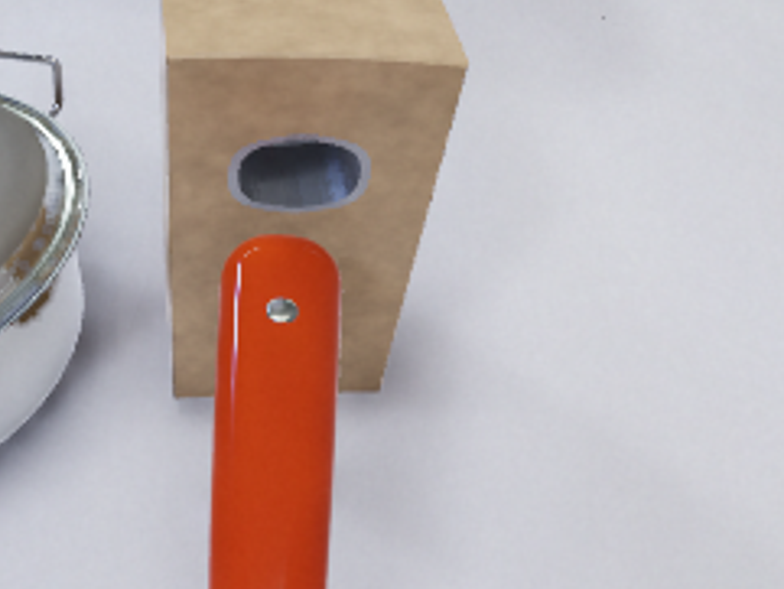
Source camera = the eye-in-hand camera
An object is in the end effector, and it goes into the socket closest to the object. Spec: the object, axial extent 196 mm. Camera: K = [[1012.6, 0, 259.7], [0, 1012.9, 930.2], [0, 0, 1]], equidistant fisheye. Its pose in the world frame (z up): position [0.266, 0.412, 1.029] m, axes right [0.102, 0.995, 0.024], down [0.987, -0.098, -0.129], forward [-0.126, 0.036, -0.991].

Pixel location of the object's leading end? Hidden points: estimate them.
[282, 242]
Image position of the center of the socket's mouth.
[299, 174]
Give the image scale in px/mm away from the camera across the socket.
4.5
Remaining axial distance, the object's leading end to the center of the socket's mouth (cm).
1.17 cm
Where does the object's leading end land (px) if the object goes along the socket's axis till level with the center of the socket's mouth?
[274, 196]
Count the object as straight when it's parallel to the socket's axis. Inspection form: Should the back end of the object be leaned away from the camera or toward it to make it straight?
The back end should be leaned 5.4° toward the camera.
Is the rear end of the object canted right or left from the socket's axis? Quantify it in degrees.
left, 8.5°
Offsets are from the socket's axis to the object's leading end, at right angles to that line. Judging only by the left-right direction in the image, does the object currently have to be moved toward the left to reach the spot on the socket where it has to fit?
No
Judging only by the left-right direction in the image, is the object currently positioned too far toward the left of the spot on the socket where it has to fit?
Yes
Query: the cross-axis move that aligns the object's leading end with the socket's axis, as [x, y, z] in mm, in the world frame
[0.0, 3.7, 4.7]
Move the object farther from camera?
No
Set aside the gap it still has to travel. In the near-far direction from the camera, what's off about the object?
It's too far from the camera.
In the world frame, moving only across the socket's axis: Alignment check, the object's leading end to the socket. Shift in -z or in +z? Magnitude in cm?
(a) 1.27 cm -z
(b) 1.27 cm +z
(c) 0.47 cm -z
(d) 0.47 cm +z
d
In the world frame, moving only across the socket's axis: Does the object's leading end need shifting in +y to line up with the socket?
yes
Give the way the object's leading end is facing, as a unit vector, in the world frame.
[-0.98, 0.14, 0.12]
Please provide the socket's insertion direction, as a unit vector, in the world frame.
[-1.00, 0.01, 0.00]
